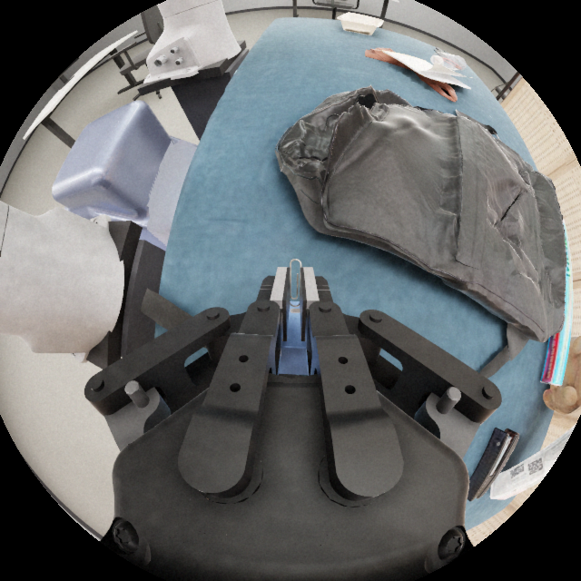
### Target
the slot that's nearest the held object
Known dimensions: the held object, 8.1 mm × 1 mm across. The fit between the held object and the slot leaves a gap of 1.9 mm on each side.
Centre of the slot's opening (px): (300, 310)
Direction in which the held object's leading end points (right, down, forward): [-0.01, 0.90, 0.43]
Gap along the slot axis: 9.9 mm
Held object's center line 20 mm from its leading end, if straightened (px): (294, 275)
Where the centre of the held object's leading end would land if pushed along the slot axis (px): (293, 320)
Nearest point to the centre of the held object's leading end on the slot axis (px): (300, 297)

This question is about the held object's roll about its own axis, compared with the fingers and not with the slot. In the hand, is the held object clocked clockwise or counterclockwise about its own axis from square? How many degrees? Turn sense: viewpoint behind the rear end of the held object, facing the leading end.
Unclear from this view: somewhere between 29° clockwise and 6° counterclockwise. A closer look or another angle would help.

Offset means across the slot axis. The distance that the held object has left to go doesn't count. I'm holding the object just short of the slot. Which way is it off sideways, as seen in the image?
Left.

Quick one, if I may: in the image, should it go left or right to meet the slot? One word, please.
right

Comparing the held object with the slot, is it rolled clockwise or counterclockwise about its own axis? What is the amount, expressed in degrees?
Hard to tell from this view: probably between 27° clockwise and 8° counterclockwise. I'd look again from closer, or from another side.

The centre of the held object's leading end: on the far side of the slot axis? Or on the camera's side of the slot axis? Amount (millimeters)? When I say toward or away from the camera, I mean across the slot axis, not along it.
11.9 mm to the camera's side

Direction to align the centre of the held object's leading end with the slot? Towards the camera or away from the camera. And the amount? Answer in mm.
11.9 mm away
